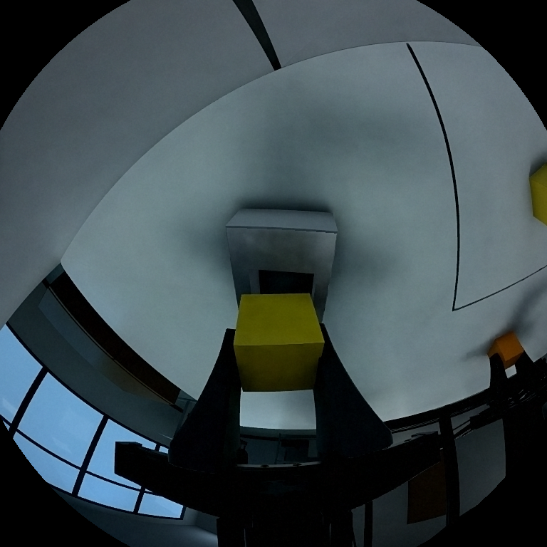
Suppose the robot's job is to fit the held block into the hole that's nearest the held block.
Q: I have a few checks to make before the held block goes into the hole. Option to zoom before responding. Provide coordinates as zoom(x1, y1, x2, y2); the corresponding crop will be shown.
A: zoom(210, 250, 370, 410)
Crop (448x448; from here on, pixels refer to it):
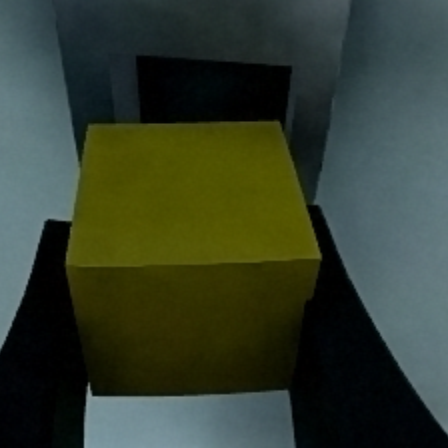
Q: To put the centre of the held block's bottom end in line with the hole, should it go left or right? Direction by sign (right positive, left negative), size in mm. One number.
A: +1.2
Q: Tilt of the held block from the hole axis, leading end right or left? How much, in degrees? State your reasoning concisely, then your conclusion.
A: Leading end at (184, 196)
30 mm back along its center line: (190, 298)
If it were straight, that would be at (161, 309)
The difference has a component of 26.1 px right
At about 5.29 px/mm, that's 26.1 / 5.29 = 4.9 mm
Its back end leans asin(4.9 / 30) = 9° that way, so its leading end points left
Answer: Left, 9°
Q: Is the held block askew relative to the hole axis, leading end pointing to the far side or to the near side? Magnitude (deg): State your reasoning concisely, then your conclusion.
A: If it were straight, the held block would be seen about 49° from end-on
It's seen about 40° from end-on
Its back end leans 49 - 40 = 9° to the near side, so its leading end points to the far side
Answer: Far side, 9°
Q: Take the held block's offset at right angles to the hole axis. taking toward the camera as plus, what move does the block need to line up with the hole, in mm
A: +8.3 mm
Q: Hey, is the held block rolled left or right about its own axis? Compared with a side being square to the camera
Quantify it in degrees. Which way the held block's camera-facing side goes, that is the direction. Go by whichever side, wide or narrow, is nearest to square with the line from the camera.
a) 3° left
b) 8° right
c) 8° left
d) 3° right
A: d
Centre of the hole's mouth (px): (201, 132)
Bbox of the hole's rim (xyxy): [108, 52, 299, 198]
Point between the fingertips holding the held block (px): (187, 224)
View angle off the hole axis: 43°
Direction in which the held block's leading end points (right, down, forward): [-0.03, -0.47, 0.88]
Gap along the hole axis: 13.1 mm
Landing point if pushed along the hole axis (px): (192, 156)
